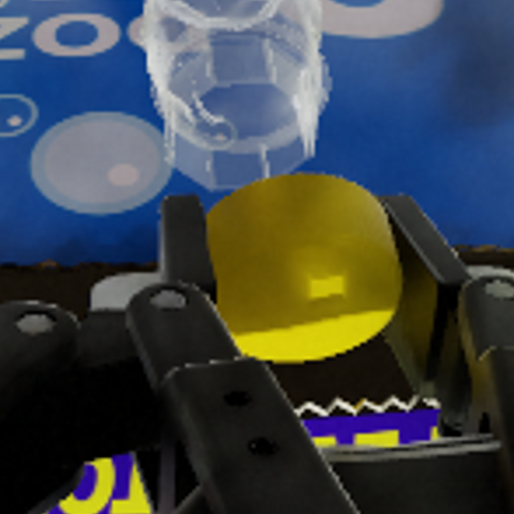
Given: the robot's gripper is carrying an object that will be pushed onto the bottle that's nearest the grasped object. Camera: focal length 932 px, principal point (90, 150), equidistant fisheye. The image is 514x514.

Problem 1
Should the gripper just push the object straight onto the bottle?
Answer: No. Move the object 6.3 mm left and 8.1 mm towards the camera. Then guide it straight on.
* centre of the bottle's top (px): (241, 137)
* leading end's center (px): (292, 240)
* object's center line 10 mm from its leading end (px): (300, 284)
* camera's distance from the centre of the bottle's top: 17.5 cm
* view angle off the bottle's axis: 44 degrees
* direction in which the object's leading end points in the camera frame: [0.01, -0.68, 0.73]
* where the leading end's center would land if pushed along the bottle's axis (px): (279, 161)
